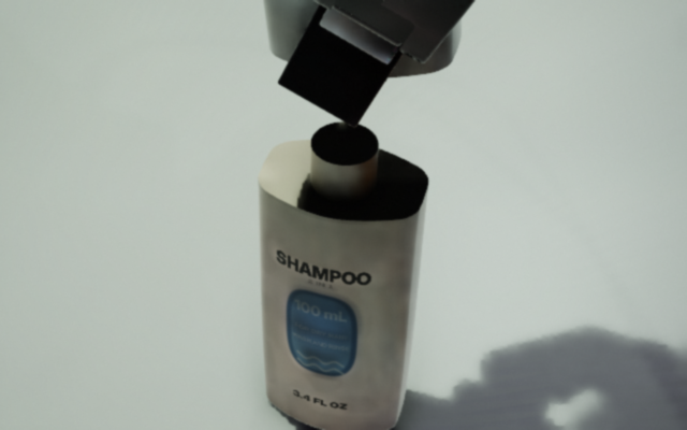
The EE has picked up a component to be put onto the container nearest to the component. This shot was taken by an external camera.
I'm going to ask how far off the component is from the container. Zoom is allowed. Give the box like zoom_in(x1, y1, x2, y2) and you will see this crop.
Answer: zoom_in(150, 0, 490, 340)
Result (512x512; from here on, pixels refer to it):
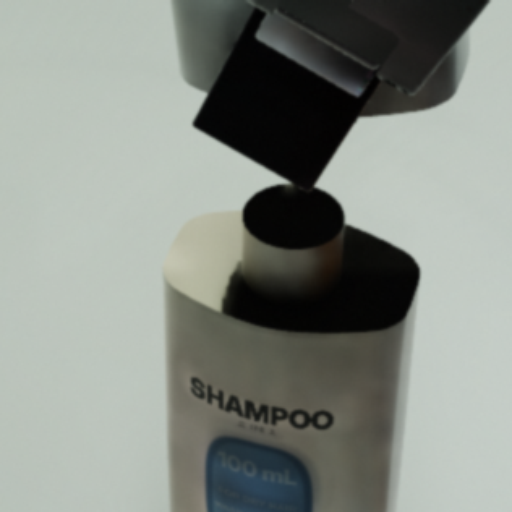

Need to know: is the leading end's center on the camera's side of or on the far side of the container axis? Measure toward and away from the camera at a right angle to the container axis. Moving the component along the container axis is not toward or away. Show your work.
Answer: Leading end at [323, 60], container at [293, 215]
Gap along the axis ≈ 35.3 mm
Pushed straight on, it lands at [316, 228]
Its miss has a component of 11.7 px towards the camera
Scale that way ≈ 3.72 px/mm
Offset = 11.7 / 3.72 = 3.1 mm
Answer: Camera's side

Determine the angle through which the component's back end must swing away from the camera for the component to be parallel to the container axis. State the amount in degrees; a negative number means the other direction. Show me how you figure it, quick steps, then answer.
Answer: Leading end at [323, 60]
10 mm back along its center line: [320, 6]
If it were straight, that would be at [326, 6]
The difference has a component of 0.8 px away from the camera
At about 3.59 px/mm, that's 0.8 / 3.59 = 0.2 mm
Its back end leans asin(0.2 / 10) = 1° that way, so its leading end points towards the camera
Answer: -1

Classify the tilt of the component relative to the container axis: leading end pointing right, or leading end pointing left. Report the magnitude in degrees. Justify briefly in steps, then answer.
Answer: Leading end at [323, 60]
10 mm back along its center line: [320, 6]
If it were straight, that would be at [326, 6]
The difference has a component of 6.1 px left
At about 6.42 px/mm, that's 6.1 / 6.42 = 1.0 mm
Its back end leans asin(1.0 / 10) = 6° that way, so its leading end points right
Answer: 6° right

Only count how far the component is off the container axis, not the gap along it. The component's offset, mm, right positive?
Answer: 4.1 mm

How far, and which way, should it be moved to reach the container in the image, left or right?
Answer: 4.1 mm left

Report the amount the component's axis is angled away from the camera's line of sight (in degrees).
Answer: 56

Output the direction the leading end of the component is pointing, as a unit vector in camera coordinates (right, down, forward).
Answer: [0.07, 0.74, 0.67]

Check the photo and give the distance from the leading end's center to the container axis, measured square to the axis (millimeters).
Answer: 5.2
